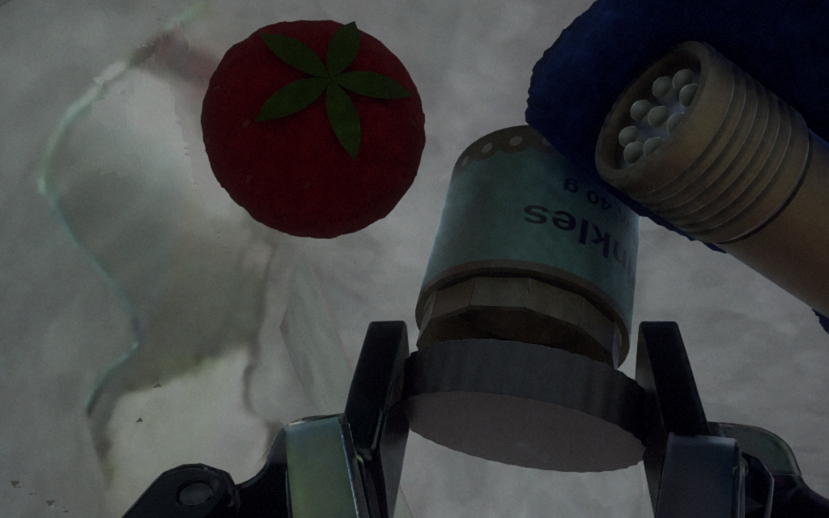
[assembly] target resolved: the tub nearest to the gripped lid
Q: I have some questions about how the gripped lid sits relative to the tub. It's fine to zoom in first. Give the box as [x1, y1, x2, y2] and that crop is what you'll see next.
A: [360, 68, 810, 518]
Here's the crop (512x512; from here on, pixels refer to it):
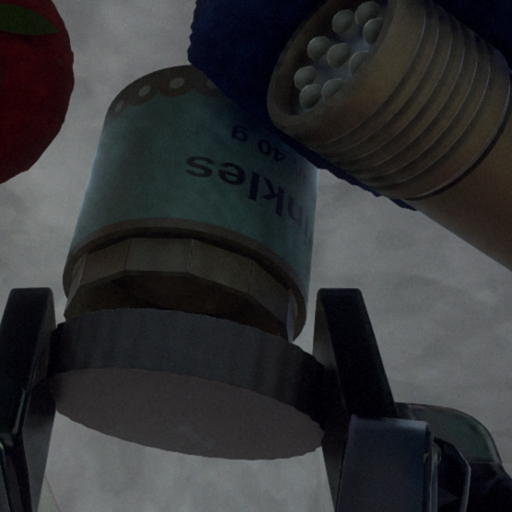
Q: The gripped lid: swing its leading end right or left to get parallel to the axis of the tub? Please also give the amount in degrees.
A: 1 degree right
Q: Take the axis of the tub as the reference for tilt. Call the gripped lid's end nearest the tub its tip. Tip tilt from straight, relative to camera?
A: 10° toward the camera.
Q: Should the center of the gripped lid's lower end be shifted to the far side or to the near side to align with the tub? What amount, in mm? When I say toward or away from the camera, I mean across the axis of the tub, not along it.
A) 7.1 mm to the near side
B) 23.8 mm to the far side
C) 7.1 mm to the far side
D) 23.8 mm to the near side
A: C
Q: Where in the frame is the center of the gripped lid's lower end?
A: (186, 364)
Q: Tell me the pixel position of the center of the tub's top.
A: (175, 337)
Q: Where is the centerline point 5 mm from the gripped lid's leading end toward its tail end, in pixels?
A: (182, 391)
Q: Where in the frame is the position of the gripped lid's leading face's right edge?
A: (328, 388)
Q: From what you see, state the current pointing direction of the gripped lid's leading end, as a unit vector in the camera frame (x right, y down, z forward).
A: [0.20, -0.88, 0.44]
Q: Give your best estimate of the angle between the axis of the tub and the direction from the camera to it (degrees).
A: 60
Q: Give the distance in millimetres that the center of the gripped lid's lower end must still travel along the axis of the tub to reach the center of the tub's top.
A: 9.1 mm
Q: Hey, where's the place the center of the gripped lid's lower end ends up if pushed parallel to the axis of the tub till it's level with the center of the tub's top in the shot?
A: (194, 320)
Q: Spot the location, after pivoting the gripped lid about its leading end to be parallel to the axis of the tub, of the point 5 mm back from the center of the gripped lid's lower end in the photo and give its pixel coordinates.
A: (182, 389)
